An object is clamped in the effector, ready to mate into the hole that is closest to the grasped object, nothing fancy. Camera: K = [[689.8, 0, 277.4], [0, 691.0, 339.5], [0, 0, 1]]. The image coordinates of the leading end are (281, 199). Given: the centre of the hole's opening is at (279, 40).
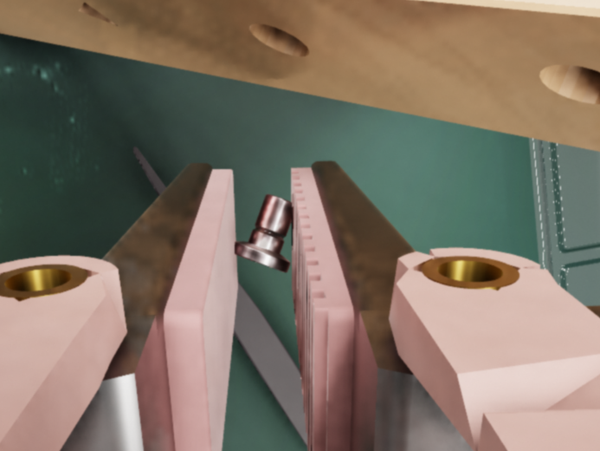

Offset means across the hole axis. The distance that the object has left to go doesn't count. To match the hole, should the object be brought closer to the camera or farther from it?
Closer

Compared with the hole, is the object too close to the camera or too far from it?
Too far

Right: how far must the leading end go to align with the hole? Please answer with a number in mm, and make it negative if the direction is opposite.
-8.8

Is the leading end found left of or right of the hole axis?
Right

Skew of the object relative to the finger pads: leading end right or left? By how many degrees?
Right, 21.7°

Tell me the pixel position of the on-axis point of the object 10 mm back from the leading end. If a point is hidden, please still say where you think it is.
(259, 261)

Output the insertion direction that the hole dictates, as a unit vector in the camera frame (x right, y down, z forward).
[0.37, -0.93, -0.08]

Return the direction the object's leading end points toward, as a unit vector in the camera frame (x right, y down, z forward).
[0.35, -0.93, -0.11]

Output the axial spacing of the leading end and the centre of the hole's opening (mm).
20.7 mm

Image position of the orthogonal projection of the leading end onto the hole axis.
(228, 175)

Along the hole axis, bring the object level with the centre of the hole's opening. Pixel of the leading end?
(332, 69)
